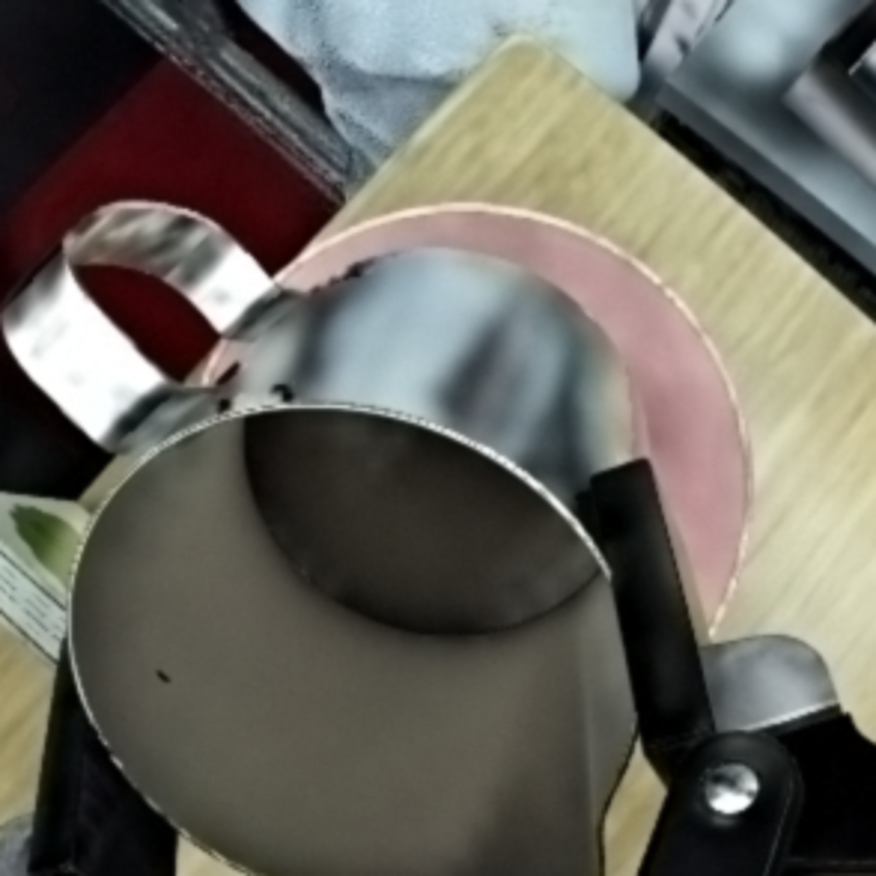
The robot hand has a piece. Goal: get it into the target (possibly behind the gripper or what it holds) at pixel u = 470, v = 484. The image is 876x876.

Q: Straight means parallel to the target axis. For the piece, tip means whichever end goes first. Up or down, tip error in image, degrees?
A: Up 23.3°
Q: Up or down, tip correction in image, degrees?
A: Down 23.3°
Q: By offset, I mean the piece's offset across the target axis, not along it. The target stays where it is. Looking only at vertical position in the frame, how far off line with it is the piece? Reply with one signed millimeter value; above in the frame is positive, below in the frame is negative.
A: +4.0 mm
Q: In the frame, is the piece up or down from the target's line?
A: It's up from the line in the frame.
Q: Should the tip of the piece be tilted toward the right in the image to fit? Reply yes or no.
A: no
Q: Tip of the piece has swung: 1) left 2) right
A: 2
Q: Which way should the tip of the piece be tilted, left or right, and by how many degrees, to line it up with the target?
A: Left, 9.3 degrees
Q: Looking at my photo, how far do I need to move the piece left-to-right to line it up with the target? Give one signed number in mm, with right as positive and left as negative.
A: +7.5 mm
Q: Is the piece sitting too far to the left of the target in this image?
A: Yes
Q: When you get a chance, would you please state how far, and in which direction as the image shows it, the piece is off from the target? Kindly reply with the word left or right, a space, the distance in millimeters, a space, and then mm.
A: left 7.5 mm
